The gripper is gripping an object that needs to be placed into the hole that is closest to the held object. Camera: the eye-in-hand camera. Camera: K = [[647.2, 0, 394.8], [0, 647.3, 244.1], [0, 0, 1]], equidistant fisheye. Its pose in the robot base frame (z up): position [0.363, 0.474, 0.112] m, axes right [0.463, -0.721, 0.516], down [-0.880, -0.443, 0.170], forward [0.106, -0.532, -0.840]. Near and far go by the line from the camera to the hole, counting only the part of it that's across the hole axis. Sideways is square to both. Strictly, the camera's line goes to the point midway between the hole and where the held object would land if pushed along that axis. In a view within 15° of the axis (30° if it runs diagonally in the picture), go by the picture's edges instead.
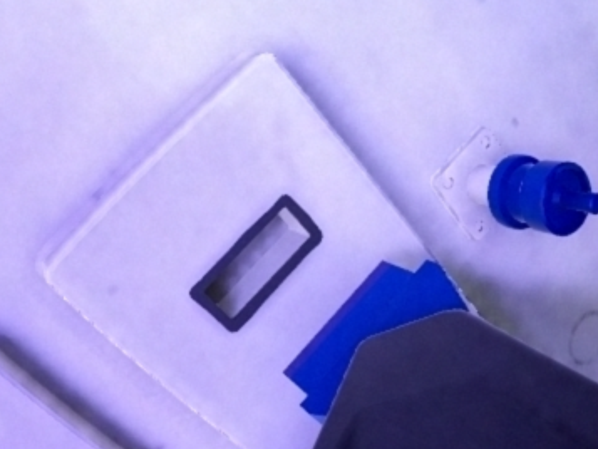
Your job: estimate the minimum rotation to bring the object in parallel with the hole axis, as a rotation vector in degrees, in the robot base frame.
[-1, 0, 0]
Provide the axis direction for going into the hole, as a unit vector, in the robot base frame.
[0.00, 0.00, -1.00]
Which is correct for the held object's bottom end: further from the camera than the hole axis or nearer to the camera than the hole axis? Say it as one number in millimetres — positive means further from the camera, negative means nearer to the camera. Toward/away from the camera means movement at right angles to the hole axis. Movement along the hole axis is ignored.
+2.2
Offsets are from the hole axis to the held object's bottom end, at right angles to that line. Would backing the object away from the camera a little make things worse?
Yes
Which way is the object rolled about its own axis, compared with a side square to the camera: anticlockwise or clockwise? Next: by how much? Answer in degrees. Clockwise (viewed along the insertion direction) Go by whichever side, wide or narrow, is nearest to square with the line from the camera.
Clockwise, 12 degrees
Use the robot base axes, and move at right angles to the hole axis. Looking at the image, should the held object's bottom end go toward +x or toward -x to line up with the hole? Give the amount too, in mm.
+x, 1.8 mm
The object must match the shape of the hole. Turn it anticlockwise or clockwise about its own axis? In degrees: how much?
Clockwise, 1 degree
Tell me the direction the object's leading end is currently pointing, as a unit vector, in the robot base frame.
[0.00, 0.02, -1.00]
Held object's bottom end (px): (349, 332)
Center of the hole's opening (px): (259, 263)
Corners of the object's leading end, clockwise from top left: (382, 259), (411, 294), (316, 403), (282, 372)
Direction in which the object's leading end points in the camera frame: [-0.53, -0.18, 0.83]
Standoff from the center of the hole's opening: 30.6 mm
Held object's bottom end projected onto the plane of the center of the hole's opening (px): (264, 278)
